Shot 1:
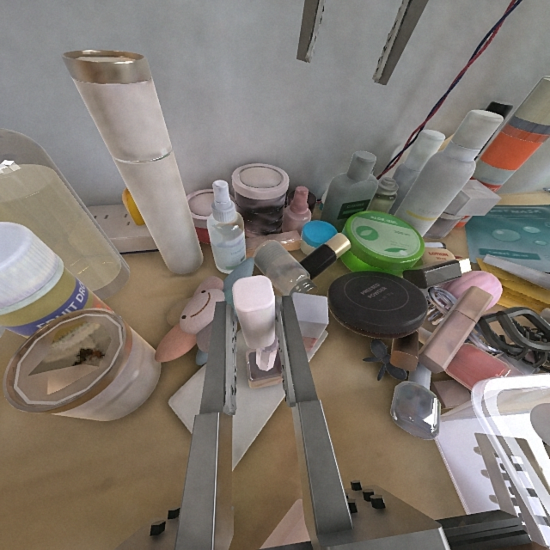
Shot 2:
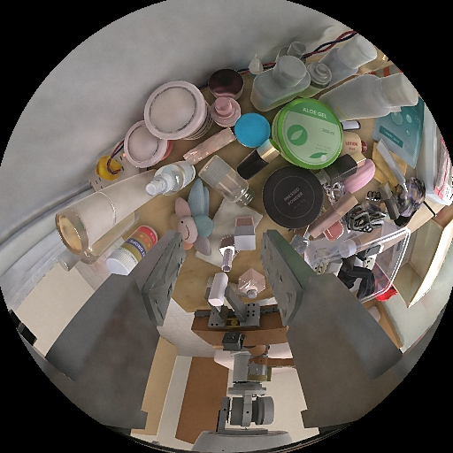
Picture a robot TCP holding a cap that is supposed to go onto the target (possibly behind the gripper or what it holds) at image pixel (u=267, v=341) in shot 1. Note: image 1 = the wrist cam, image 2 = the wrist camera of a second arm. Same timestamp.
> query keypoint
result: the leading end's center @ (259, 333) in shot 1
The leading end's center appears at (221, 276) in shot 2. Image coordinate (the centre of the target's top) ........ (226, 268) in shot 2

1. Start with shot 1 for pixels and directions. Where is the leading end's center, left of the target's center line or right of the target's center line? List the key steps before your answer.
Leading end at (259, 333), target at (267, 341)
Gap along the axis ≈ 14.8 mm
Pushed straight on, it lands at (259, 343)
Its miss has a component of 8.7 px left
Scale that way ≈ 1.62 px/mm
Offset = 8.7 / 1.62 = 5.4 mm
Final answer: left

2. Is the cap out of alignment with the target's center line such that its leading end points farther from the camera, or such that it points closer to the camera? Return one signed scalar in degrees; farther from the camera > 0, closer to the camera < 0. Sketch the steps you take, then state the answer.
If it were straight, the cap would be seen about 23° from end-on
It's seen about 22° from end-on
Its tail end leans 23 - 22 = 1° closer to the camera, so its leading end points farther from the camera
Final answer: 1

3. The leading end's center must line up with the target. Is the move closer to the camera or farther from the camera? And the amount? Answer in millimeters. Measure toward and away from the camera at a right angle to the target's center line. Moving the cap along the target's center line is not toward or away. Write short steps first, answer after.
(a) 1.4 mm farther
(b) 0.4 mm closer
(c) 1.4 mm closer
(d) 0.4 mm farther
Shot 1: leading end at (259, 333), target at (267, 341)
Shot 2: leading end at (221, 276), target at (226, 268)
Let g be the gap along the axis, d the offset away from shot 1's camera, and s the offset to the right in shot 1
s ≈ -5.4 mm
In shot 1 it looks 3.7 mm out along the axis: 0.36 g + 0.93 d + 0.05 s = 3.7
In shot 2 it looks 12.1 mm out along the axis: 0.68 g - 0.7 d - 0.2 s = 12.1
Solving: g = 14.7 mm, d = -1.4 mm
Final answer: a

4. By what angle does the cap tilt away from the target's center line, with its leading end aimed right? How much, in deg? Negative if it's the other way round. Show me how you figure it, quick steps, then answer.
Leading end at (259, 333)
30 mm back along its center line: (255, 307)
If it were straight, that would be at (260, 306)
The difference has a component of 4.7 px left
At about 2.25 px/mm, that's 4.7 / 2.25 = 2.1 mm
Its tail end leans asin(2.1 / 30) = 4° that way, so its leading end points right
Final answer: 4
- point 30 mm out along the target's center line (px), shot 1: (270, 319)
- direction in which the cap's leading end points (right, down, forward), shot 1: [0.00, 0.61, 0.79]
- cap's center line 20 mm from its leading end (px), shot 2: (219, 287)
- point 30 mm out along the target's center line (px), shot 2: (224, 283)
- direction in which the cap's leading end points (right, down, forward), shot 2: [0.15, -0.49, 0.86]
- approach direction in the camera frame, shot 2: [0.09, -0.47, 0.88]
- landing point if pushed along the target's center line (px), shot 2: (222, 269)

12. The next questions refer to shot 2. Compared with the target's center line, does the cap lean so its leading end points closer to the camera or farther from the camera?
closer

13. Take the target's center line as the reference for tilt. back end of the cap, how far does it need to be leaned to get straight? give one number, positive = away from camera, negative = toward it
-2°
